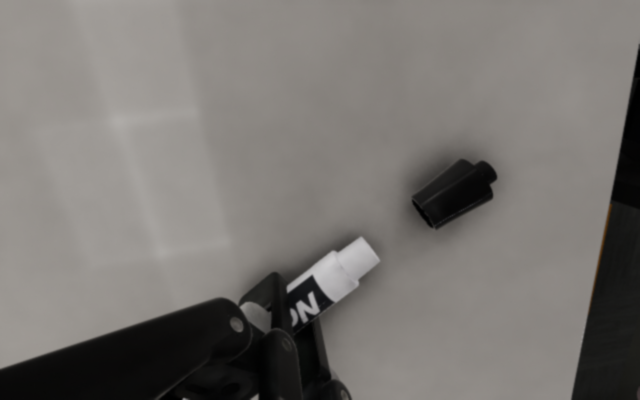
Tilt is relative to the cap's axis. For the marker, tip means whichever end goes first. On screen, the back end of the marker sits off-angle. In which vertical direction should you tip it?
Up
